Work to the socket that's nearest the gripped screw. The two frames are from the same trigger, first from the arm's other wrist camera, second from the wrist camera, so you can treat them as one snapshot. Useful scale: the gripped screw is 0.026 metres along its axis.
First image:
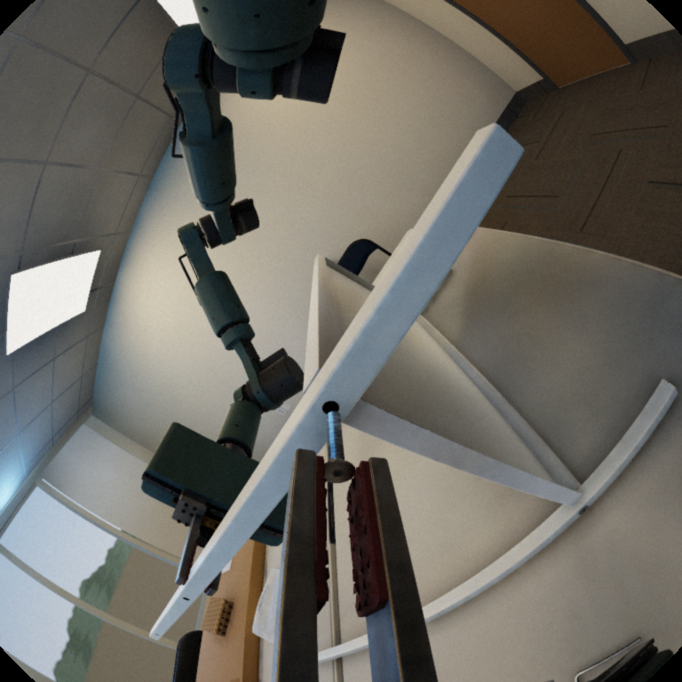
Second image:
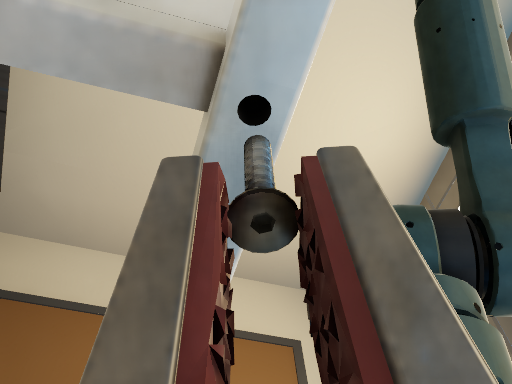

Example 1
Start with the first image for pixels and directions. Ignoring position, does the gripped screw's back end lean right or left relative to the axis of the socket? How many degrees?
Left, 1°

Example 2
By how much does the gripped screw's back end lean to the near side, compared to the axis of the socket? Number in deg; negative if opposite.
-6

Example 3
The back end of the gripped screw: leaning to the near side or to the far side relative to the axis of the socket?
Far side

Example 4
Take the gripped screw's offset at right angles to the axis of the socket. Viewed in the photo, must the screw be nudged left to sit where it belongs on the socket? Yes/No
Yes

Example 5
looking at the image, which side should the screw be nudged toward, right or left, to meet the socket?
left

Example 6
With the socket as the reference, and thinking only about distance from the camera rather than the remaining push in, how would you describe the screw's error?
Closer to the camera than the target

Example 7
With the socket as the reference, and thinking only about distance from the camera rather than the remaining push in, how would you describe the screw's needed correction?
Further from the camera

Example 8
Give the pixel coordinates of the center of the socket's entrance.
(330, 407)

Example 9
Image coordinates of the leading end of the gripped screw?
(333, 415)

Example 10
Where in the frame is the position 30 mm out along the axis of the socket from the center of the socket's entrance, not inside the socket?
(335, 463)

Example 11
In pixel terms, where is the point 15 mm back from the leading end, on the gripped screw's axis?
(335, 446)

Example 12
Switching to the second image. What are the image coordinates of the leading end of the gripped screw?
(257, 146)

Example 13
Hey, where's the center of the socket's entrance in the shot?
(254, 110)

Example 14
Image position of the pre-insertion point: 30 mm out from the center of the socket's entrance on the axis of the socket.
(264, 204)

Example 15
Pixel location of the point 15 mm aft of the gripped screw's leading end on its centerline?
(260, 185)

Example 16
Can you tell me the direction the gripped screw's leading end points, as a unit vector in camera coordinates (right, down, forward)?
[-0.03, -0.48, 0.88]

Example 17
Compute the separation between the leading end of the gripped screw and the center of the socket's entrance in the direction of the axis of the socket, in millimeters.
8.7 mm

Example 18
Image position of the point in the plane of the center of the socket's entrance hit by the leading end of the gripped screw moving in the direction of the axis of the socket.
(255, 123)

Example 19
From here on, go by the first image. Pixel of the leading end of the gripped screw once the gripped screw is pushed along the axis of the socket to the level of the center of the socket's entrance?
(332, 401)
